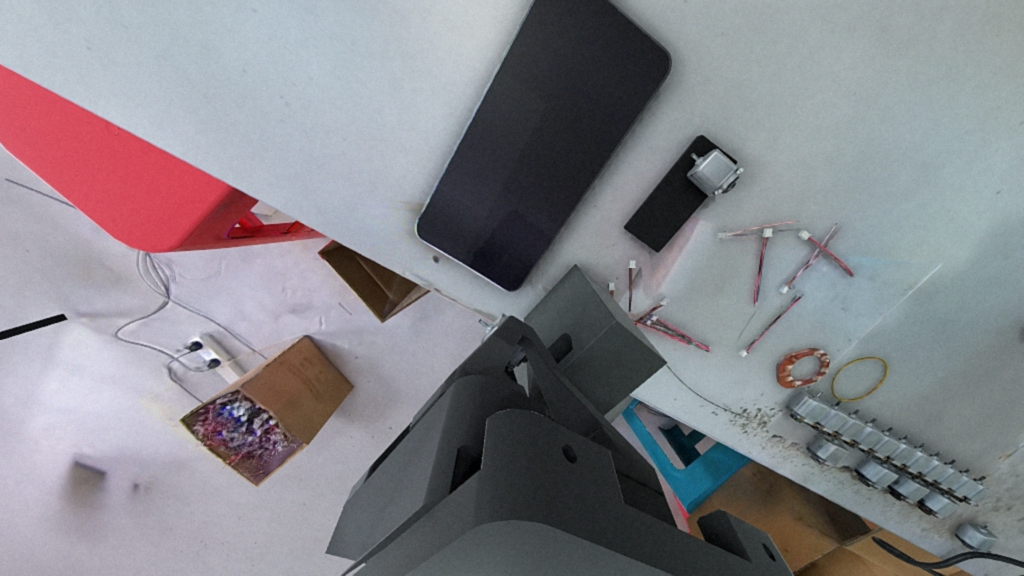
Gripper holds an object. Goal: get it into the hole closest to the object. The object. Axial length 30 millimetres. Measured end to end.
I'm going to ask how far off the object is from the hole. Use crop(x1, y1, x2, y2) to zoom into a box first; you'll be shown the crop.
crop(460, 290, 590, 420)
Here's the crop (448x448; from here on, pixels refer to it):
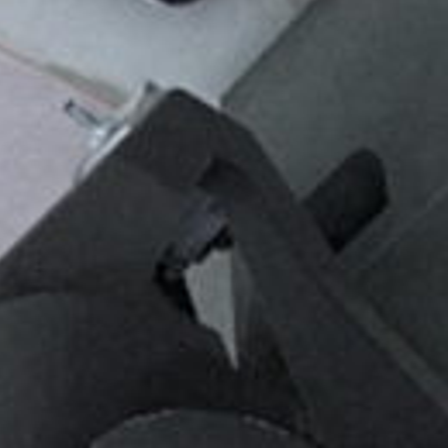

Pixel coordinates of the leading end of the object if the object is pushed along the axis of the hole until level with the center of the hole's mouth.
[291, 268]

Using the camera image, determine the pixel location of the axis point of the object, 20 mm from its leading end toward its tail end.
[125, 147]

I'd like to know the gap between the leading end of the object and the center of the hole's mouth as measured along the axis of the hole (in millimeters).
10.2

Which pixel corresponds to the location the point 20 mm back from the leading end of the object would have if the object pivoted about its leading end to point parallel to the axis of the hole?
[128, 148]

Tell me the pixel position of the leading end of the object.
[237, 229]

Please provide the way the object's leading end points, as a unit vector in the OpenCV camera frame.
[0.79, 0.60, 0.12]

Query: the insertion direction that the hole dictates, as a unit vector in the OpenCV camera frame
[0.77, 0.60, 0.21]

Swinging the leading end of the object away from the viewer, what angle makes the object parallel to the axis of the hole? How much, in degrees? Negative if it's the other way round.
5

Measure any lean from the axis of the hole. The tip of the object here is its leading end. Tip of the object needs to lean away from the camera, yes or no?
Yes

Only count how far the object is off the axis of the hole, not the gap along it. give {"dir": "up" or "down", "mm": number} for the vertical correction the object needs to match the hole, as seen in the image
{"dir": "up", "mm": 9.3}

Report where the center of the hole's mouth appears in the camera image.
[329, 215]
